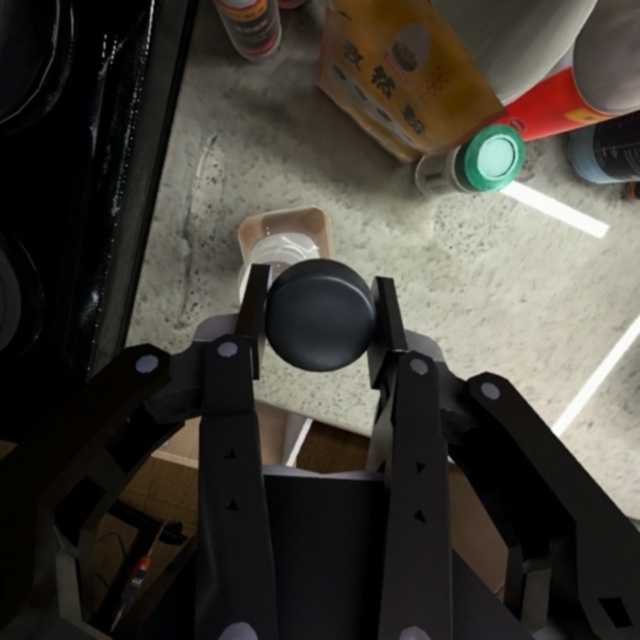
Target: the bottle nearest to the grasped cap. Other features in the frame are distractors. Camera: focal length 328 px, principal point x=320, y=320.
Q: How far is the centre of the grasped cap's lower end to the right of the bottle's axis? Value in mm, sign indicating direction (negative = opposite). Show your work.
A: Leading end at x=319, y=308, bottle at x=276, y=297
Gap along the axis ≈ 14.7 mm
Pushed straight on, it lands at x=318, y=297
Its miss has a component of 41.8 px to the right
Scale that way ≈ 2.39 px/mm
Offset = 41.8 / 2.39 = 17.5 mm
Final answer: +17.5

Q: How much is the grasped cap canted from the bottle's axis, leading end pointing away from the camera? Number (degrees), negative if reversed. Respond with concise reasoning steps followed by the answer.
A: Leading end at x=319, y=308
10 mm back along its center line: x=319, y=320
If it were straight, that would be at x=320, y=317
The difference has a component of 2.7 px further from the camera
At about 2.69 px/mm, that's 2.7 / 2.69 = 1.0 mm
Its tail end leans asin(1.0 / 10) = 6° that way, so its leading end points nearer to the camera
Final answer: -6

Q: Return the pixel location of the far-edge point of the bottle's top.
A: x=272, y=331

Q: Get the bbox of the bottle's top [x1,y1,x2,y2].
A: [239, 261, 313, 331]

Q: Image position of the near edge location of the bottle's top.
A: x=279, y=261

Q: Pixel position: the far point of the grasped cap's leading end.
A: x=312, y=353

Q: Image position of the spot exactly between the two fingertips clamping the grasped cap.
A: x=320, y=287

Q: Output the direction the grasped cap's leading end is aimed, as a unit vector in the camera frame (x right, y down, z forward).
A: [-0.03, -0.43, 0.90]

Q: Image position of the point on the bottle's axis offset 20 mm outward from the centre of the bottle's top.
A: x=270, y=313

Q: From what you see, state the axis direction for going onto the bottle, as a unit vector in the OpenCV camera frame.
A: [-0.03, -0.34, 0.94]
